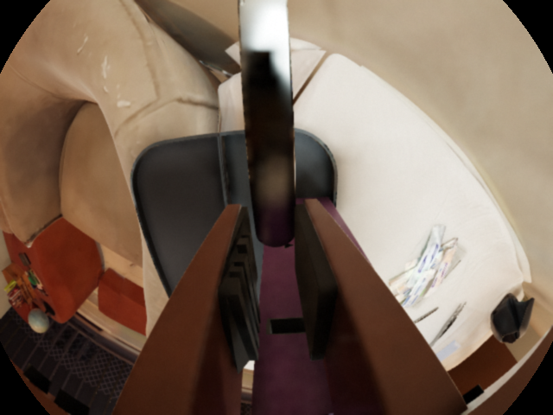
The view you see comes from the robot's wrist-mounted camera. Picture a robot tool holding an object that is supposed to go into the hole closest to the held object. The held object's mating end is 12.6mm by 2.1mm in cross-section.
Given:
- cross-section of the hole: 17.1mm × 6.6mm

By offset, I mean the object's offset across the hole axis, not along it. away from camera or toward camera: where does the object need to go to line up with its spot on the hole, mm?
toward camera, 15.0 mm
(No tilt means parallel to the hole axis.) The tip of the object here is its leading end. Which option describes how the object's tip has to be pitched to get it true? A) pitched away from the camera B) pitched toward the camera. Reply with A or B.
B
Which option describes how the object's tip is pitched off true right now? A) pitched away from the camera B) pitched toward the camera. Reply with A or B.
A
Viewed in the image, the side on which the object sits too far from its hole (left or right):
Left
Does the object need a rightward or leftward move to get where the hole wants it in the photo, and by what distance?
Rightward, 4.8 mm
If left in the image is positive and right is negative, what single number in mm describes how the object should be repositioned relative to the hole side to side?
-4.8 mm
